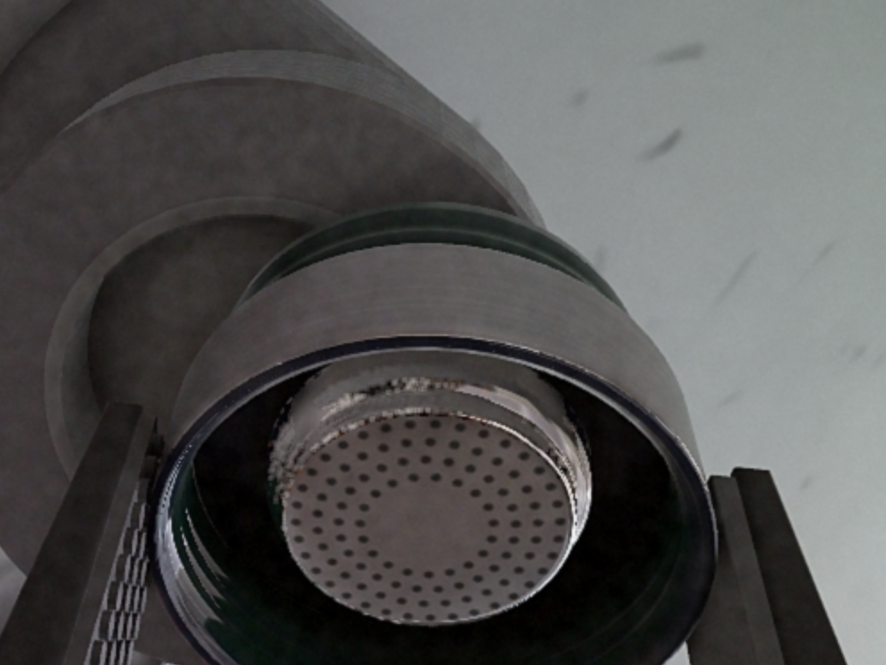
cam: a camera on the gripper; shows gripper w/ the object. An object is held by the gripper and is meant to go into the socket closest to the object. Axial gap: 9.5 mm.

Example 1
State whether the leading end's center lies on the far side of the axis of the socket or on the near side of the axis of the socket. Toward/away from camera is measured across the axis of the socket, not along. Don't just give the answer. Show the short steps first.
Leading end at (427, 379), socket at (256, 405)
Gap along the axis ≈ 9.5 mm
Pushed straight in, it lands at (427, 354)
Its miss has a component of 74.1 px to the near side
Scale that way ≈ 6.02 px/mm
Offset = 74.1 / 6.02 = 12.3 mm
Answer: Near side
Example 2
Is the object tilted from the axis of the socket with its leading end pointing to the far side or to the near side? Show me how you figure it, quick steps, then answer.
If it were straight, the object would be seen about 23° from end-on
It's seen about 37° from end-on
Its rear end leans 37 - 23 = 14° to the far side, so its leading end points to the near side
Answer: Near side
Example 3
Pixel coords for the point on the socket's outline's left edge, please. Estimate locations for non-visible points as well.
(61, 376)
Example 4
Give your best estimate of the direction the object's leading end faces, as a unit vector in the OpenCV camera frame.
[0.08, -0.55, 0.83]
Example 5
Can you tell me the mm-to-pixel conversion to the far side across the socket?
5.9
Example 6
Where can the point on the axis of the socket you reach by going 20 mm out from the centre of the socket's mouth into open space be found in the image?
(239, 463)
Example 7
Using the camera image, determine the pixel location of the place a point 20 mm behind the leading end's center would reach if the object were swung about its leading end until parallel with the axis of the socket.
(429, 439)
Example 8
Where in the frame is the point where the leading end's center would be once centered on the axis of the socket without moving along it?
(248, 431)
